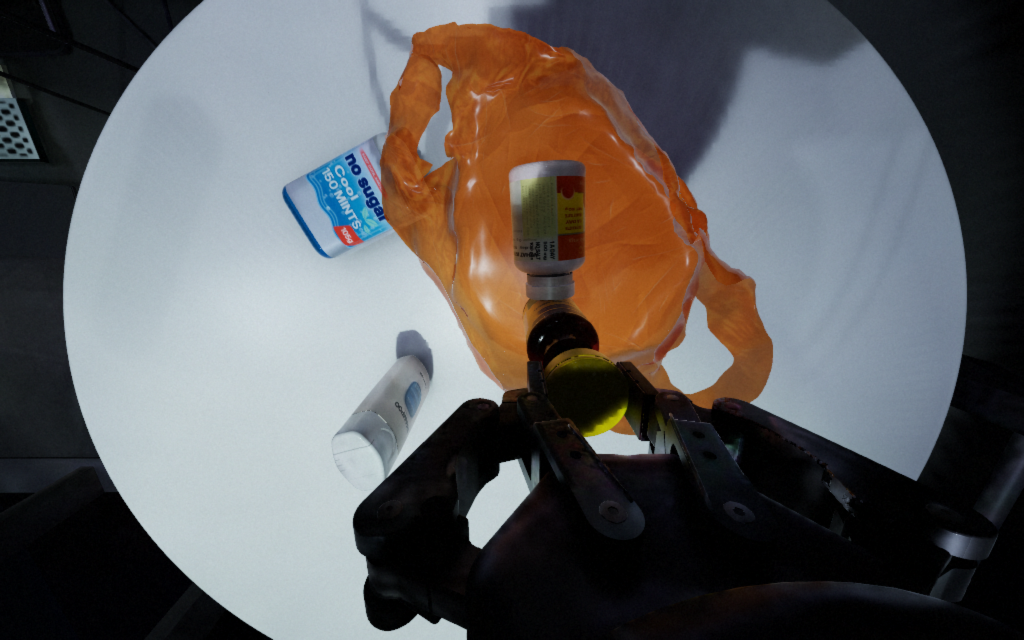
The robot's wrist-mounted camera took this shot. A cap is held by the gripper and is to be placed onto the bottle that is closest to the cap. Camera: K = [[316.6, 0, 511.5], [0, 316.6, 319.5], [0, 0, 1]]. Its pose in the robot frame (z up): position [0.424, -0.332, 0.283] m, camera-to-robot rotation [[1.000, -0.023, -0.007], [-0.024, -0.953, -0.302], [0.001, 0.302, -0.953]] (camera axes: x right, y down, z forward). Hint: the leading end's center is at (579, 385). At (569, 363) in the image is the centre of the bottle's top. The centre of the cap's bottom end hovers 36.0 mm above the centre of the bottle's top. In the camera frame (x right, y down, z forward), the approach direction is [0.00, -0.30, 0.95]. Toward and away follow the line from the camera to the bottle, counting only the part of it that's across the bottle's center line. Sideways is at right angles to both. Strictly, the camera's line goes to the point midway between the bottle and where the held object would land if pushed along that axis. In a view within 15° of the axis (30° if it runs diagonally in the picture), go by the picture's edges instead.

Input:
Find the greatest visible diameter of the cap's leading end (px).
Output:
80 px
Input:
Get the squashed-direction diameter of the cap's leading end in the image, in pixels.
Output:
72 px
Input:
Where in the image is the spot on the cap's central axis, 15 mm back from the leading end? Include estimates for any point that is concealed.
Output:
(586, 400)
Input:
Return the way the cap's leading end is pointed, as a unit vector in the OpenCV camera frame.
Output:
[0.00, -0.24, 0.97]
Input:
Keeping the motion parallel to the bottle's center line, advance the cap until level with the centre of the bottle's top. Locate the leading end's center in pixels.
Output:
(567, 356)
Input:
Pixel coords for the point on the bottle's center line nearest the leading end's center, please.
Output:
(581, 393)
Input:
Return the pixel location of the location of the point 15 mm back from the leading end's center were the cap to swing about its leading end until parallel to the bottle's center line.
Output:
(586, 402)
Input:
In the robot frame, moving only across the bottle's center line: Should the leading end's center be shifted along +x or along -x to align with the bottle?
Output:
+x
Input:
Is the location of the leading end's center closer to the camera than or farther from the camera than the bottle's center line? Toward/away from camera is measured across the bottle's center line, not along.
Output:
closer
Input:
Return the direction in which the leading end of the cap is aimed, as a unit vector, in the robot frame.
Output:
[0.00, -0.07, -1.00]
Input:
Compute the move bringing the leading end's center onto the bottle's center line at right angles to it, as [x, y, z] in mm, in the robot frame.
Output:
[1.1, -4.7, 0.0]
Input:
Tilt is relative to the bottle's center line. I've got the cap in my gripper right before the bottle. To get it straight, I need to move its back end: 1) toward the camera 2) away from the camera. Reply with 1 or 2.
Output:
2
